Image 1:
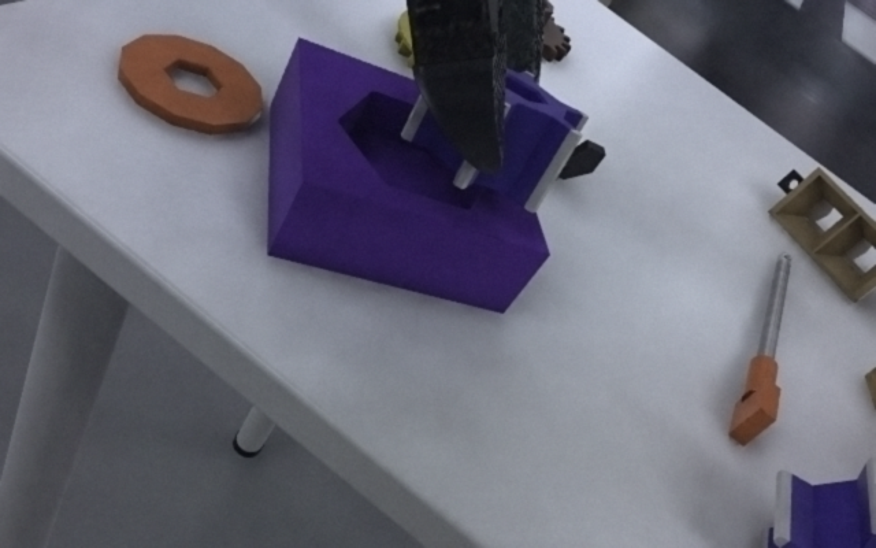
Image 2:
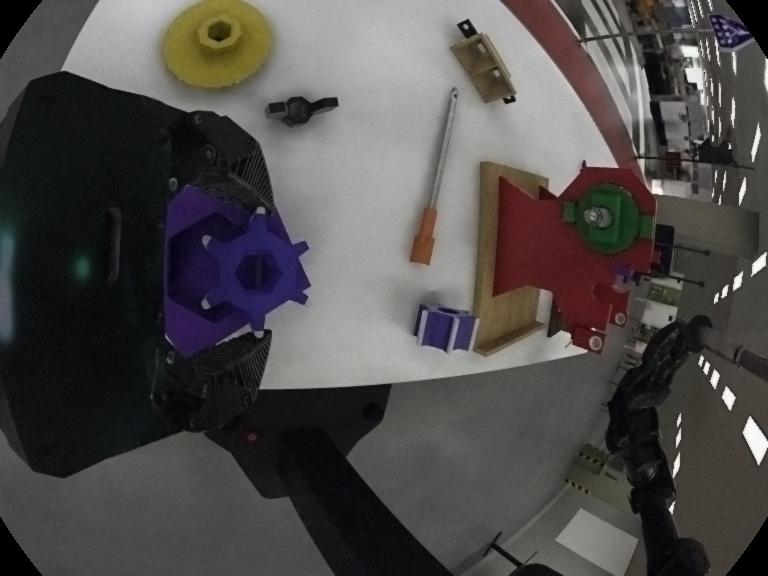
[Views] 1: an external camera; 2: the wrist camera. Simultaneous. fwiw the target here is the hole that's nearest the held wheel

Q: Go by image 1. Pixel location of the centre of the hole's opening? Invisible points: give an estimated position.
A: (419, 147)
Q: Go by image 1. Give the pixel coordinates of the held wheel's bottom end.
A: (475, 163)
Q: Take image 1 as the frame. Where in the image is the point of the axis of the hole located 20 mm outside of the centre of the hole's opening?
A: (440, 111)
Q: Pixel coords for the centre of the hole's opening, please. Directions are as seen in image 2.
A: (214, 269)
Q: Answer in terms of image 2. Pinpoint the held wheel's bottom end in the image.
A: (251, 272)
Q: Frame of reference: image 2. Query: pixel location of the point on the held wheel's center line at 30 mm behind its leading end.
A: (256, 272)
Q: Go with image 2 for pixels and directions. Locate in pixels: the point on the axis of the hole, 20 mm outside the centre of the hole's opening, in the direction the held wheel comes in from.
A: (216, 274)
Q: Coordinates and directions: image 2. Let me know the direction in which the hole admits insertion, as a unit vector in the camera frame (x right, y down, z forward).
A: [-0.56, -0.22, 0.80]
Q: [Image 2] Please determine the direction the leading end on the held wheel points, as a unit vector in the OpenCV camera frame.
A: [-0.51, -0.05, 0.86]
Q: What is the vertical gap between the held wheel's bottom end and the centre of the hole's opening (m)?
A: 0.0094 m
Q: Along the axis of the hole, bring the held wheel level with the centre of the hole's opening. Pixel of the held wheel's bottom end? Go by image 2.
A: (249, 269)
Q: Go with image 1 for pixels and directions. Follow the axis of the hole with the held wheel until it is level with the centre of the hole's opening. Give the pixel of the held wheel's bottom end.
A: (465, 179)
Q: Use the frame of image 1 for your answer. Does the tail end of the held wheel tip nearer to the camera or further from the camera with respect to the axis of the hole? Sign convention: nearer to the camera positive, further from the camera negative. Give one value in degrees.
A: -10
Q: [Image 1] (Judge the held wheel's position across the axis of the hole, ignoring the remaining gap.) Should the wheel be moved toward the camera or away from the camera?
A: away from the camera
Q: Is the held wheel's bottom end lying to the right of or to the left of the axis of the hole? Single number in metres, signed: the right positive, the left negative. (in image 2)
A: 0.0238
